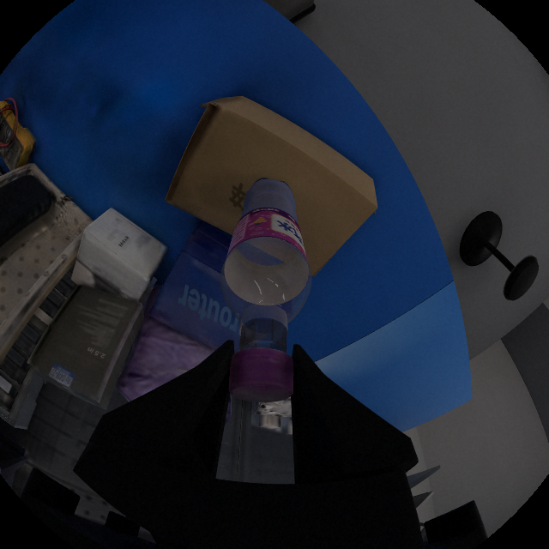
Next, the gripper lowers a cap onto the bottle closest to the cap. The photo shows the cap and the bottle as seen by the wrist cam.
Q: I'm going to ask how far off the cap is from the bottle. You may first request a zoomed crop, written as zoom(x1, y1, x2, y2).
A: zoom(220, 320, 320, 420)
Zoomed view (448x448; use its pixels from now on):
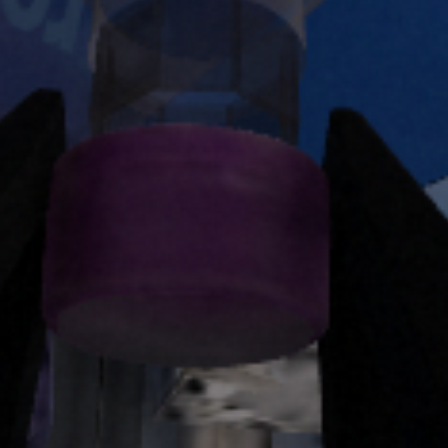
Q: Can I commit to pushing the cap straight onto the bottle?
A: Not yet. Swing the cap's tail end 6° towards the camera, pivoting on its leading end. Then guide it straight on.
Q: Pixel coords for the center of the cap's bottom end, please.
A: (189, 187)
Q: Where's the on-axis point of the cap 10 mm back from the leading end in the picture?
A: (186, 272)
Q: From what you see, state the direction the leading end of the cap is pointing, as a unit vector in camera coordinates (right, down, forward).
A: [0.01, -0.68, 0.73]
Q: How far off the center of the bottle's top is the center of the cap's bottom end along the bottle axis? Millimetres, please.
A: 6.0 mm
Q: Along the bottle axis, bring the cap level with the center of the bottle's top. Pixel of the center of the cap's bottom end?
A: (191, 142)
